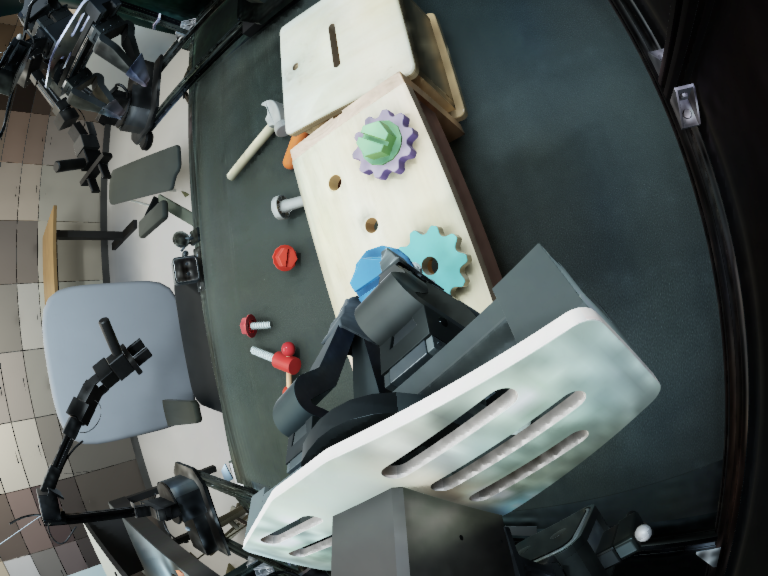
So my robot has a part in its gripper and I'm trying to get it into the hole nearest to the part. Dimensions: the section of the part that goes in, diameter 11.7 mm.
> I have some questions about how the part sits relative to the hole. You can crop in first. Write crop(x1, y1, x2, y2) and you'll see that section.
crop(370, 230, 470, 330)
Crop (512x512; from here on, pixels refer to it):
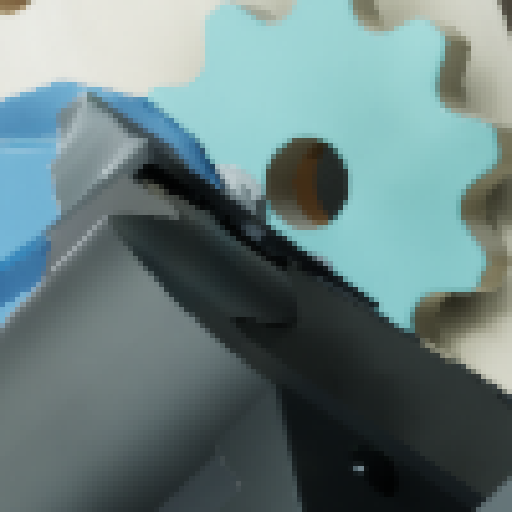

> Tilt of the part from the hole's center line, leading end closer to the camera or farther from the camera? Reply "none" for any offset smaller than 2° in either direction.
Farther

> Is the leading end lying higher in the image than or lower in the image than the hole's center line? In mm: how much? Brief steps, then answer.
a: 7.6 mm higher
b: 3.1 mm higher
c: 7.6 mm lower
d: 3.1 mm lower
Leading end at (227, 208), hole at (306, 183)
Gap along the axis ≈ 16.2 mm
Pushed straight in, it lands at (286, 208)
Its miss has a component of 24.2 px down in the image
Scale that way ≈ 7.78 px/mm
Offset = 24.2 / 7.78 = 3.1 mm
Final answer: d

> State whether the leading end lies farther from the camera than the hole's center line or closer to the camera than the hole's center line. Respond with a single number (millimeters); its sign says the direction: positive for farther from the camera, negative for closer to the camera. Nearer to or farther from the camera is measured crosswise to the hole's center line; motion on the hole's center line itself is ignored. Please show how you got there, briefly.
Leading end at (227, 208), hole at (306, 183)
Gap along the axis ≈ 16.2 mm
Pushed straight in, it lands at (286, 208)
Its miss has a component of 20.2 px farther from the camera
Scale that way ≈ 6.98 px/mm
Offset = 20.2 / 6.98 = 2.9 mm
Final answer: 2.9

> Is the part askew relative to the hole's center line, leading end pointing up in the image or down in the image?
Up

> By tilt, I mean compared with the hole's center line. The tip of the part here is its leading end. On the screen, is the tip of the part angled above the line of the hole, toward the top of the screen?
Yes
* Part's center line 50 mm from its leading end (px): (53, 259)
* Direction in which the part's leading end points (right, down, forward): [0.41, -0.14, 0.90]
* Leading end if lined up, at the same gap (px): (248, 183)
